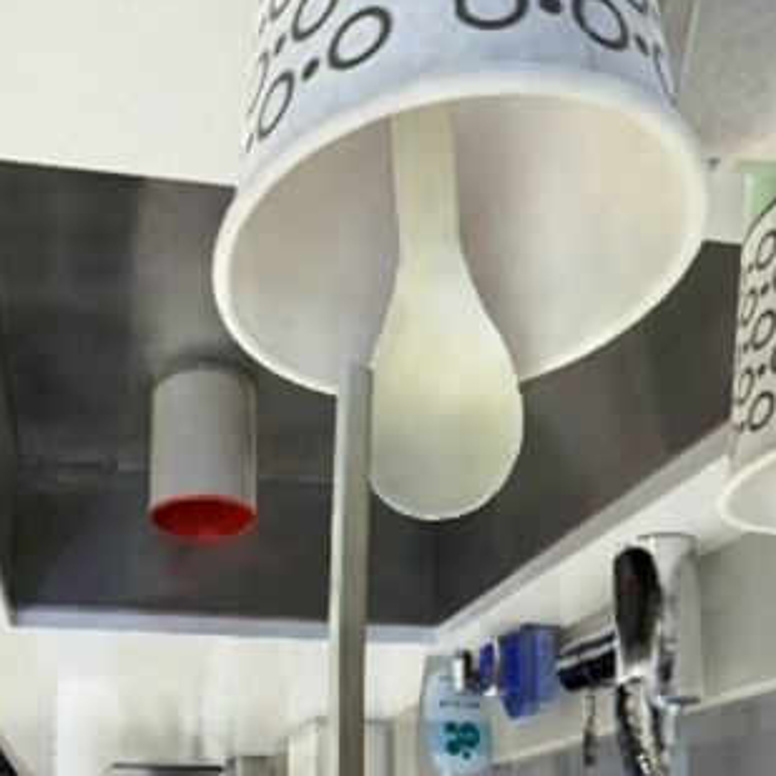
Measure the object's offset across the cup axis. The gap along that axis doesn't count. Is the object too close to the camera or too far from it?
Too far
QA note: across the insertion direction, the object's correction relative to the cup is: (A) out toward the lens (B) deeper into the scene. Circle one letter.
A
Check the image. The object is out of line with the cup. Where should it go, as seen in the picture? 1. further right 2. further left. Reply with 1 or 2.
1
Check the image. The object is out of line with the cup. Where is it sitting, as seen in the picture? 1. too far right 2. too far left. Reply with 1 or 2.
2
